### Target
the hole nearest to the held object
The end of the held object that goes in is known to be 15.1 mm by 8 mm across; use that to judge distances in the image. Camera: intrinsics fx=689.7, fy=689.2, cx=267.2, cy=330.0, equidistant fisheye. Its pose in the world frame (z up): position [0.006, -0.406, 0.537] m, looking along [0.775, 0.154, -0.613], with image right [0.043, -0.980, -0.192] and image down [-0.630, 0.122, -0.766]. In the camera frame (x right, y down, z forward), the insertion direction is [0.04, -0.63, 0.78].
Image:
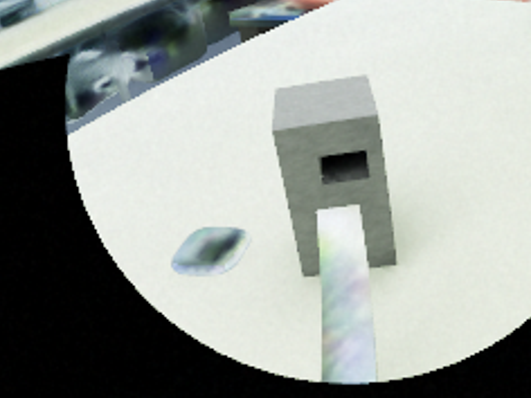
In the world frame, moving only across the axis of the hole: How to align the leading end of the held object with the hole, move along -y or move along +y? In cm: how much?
0.4 cm -y

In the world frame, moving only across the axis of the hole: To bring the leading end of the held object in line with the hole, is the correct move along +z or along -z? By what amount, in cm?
0.6 cm -z

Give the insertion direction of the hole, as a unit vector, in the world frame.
[1.00, 0.00, 0.00]

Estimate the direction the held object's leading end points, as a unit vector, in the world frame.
[1.00, 0.00, 0.10]

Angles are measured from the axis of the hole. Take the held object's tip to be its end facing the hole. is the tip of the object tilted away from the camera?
no

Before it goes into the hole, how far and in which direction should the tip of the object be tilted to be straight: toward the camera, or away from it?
6° away from the camera

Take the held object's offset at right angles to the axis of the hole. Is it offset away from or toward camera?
Toward

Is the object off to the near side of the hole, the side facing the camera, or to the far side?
near
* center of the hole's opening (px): [344, 167]
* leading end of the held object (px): [339, 216]
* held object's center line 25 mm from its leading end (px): [343, 260]
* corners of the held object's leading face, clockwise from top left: [316, 210], [358, 204], [361, 222], [319, 228]
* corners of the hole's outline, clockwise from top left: [317, 157], [366, 149], [370, 178], [322, 184]
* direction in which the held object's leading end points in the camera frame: [0.02, -0.70, 0.71]
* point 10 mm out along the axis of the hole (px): [345, 178]
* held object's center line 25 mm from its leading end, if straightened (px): [342, 254]
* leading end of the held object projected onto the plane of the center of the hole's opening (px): [333, 156]
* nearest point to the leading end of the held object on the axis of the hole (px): [352, 228]
